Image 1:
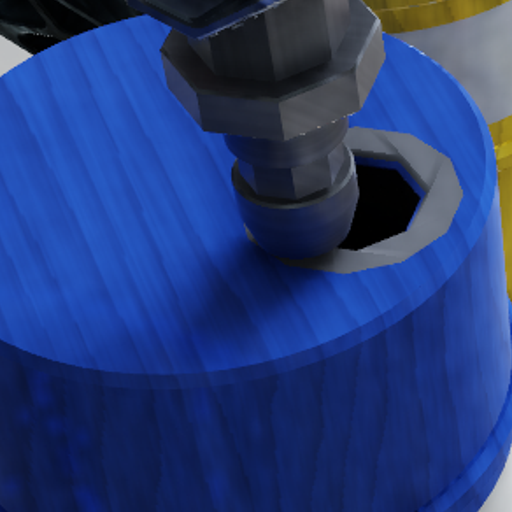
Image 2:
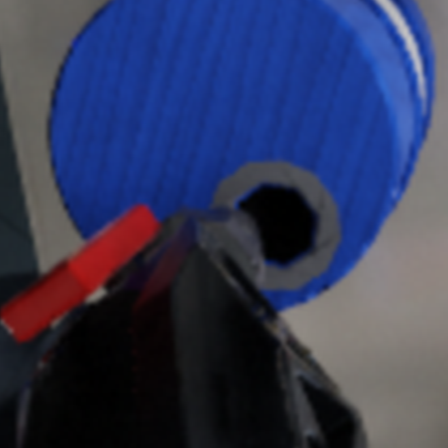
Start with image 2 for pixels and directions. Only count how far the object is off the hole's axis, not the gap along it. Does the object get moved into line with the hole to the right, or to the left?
right

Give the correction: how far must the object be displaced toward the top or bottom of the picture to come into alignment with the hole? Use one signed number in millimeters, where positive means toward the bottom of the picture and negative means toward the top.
-1.6 mm
